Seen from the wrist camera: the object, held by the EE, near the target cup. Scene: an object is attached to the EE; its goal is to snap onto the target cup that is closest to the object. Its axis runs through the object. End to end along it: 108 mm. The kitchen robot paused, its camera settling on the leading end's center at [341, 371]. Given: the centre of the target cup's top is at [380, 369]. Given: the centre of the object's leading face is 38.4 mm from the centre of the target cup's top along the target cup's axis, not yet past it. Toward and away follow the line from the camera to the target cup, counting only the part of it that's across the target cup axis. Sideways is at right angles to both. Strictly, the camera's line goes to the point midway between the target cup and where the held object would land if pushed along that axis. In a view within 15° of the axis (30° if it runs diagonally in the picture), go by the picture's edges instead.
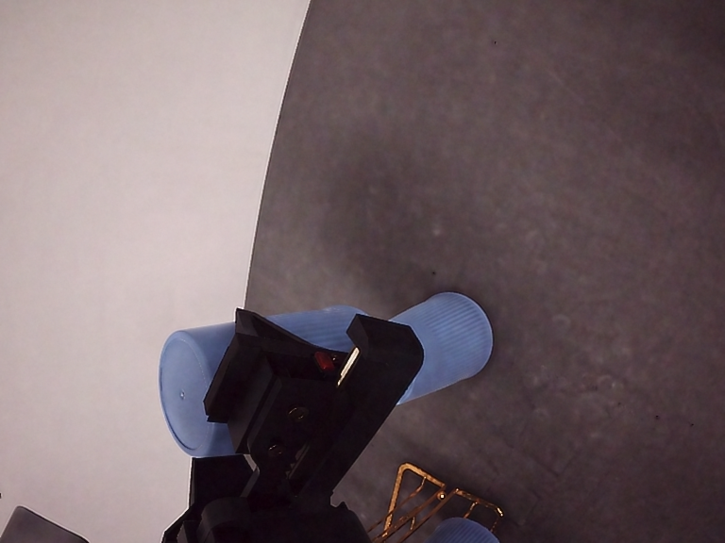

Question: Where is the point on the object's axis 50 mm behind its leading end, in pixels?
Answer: [280, 382]
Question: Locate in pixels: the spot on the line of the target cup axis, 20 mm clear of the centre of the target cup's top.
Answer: [362, 377]
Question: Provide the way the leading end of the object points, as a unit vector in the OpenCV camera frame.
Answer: [0.60, 0.09, 0.79]
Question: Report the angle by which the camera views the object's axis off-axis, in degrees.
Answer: 41 deg
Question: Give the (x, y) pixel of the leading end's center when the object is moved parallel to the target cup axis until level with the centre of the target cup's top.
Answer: [379, 357]
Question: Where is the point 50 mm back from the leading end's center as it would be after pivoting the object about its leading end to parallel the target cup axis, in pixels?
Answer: [277, 395]
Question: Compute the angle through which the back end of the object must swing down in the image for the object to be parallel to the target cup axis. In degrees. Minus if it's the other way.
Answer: 7
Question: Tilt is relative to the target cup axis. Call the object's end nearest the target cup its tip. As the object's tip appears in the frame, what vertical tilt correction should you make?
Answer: Tip tilted up
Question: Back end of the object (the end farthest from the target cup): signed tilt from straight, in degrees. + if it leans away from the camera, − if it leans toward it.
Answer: -7°
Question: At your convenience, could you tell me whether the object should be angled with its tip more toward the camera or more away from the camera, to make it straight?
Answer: Toward
